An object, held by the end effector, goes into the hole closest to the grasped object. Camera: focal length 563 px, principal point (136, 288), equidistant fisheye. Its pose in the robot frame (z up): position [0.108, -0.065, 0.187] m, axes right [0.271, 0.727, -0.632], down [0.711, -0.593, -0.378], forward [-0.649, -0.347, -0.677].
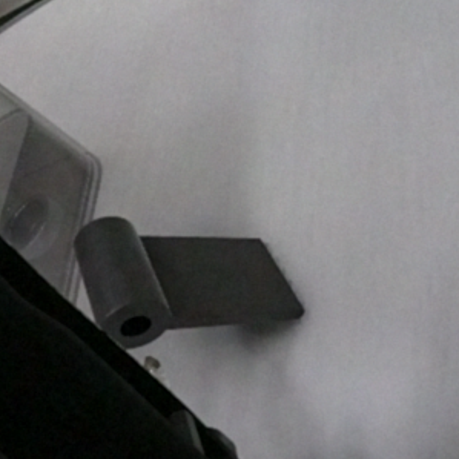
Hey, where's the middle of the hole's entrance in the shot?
(135, 326)
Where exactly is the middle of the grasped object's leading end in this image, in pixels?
(148, 357)
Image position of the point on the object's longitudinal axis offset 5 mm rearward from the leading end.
(152, 368)
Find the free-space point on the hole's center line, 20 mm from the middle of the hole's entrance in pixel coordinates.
(153, 375)
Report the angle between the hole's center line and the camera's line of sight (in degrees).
53
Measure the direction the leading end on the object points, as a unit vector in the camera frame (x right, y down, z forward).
[-0.26, -0.62, 0.74]
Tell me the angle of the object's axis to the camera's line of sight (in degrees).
49
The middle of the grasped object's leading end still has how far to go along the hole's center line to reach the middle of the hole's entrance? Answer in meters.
0.0081 m
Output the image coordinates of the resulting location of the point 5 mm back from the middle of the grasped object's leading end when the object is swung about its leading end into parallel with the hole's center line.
(152, 369)
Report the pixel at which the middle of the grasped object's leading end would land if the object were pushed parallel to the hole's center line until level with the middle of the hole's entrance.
(141, 338)
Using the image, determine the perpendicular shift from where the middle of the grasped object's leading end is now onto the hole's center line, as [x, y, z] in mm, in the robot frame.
[0.0, 3.4, 6.9]
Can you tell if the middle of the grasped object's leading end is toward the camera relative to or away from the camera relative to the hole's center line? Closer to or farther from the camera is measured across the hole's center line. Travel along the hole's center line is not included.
Away
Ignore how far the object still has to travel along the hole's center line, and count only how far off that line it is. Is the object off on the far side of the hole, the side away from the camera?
Yes
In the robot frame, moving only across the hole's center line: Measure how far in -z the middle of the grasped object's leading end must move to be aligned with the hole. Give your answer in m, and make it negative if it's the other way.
-0.0069
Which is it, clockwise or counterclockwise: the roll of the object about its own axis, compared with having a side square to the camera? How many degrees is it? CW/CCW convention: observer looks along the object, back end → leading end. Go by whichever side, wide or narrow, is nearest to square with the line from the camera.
Hard to tell from this view: probably between 44° clockwise and 12° clockwise. I'd look again from closer, or from another side.
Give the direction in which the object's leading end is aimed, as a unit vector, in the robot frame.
[-0.99, -0.07, -0.10]
